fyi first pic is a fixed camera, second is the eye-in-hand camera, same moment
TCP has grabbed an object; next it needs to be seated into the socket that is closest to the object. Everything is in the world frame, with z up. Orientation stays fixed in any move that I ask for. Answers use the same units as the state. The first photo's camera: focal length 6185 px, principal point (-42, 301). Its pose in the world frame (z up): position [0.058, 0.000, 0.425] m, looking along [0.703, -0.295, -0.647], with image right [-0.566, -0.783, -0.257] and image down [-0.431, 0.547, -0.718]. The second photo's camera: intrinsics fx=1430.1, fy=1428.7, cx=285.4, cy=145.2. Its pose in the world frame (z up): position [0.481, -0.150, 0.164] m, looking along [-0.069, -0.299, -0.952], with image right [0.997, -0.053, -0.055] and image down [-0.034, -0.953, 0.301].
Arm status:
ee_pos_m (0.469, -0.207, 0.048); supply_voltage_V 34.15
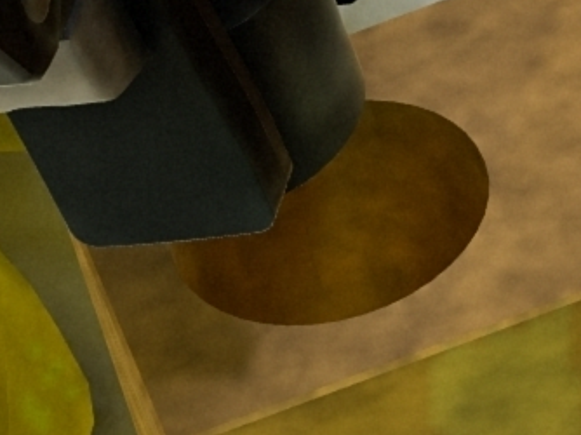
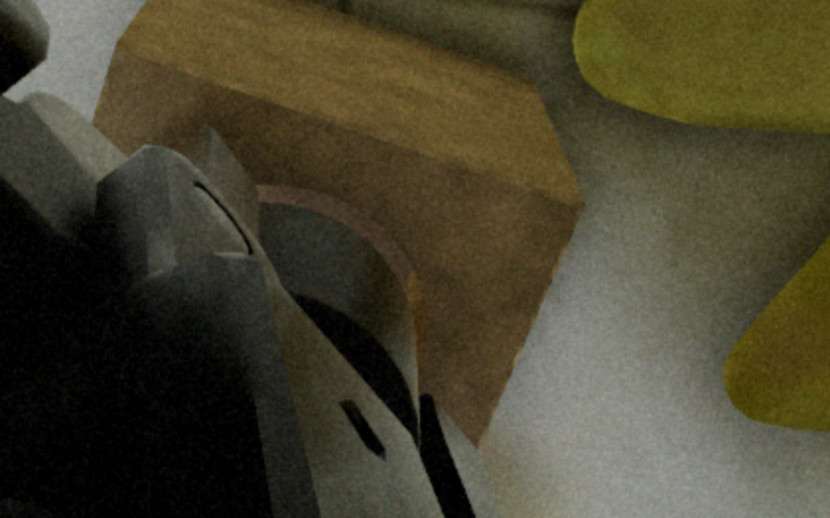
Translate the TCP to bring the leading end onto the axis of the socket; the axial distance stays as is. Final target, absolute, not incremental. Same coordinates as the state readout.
(0.468, -0.214, 0.048)
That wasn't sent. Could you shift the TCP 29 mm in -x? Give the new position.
(0.440, -0.207, 0.048)
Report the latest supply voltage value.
34.15 V
